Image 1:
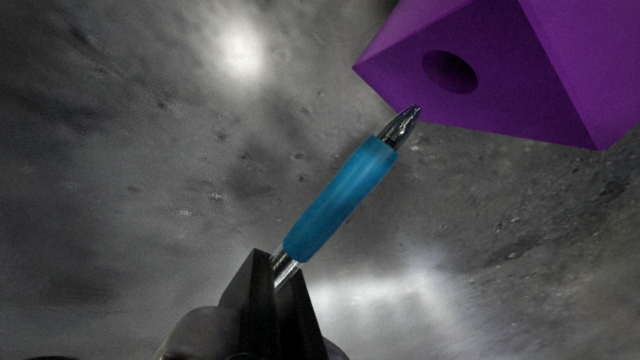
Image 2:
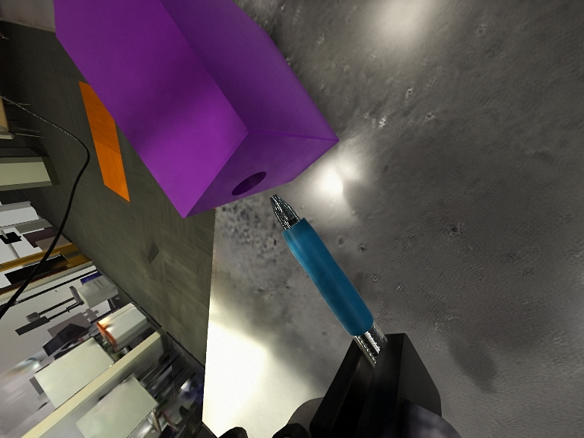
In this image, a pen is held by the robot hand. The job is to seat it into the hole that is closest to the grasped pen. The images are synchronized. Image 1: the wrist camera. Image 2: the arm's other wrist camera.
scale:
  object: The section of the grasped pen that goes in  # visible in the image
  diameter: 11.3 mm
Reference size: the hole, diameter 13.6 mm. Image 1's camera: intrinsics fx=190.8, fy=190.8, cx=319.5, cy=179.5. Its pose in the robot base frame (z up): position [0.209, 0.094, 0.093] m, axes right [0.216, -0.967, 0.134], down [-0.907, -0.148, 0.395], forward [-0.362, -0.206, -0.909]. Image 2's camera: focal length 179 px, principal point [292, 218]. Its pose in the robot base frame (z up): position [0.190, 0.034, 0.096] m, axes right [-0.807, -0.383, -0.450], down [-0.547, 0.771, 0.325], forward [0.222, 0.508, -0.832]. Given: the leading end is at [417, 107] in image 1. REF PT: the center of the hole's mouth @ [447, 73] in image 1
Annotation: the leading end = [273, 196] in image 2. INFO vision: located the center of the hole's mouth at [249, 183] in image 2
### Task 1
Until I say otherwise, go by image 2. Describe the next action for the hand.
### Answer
Shift the pen 4.2 mm to the left and 2.1 mm nearer to the camera. Then guide it straight in.
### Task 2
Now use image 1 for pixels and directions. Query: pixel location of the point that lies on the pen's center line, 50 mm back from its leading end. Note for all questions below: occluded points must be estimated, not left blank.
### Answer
[304, 240]
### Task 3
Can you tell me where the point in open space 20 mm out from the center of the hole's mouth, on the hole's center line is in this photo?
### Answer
[385, 145]
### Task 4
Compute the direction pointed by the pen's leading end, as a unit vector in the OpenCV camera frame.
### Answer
[0.60, -0.76, -0.23]
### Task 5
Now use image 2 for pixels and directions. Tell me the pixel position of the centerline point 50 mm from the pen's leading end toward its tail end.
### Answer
[353, 313]
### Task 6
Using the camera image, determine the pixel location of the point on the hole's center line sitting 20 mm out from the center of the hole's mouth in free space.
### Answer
[283, 232]
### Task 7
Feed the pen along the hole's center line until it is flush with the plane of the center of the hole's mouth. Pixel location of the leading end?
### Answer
[260, 178]
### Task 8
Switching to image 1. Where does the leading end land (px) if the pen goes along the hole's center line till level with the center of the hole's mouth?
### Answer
[439, 81]
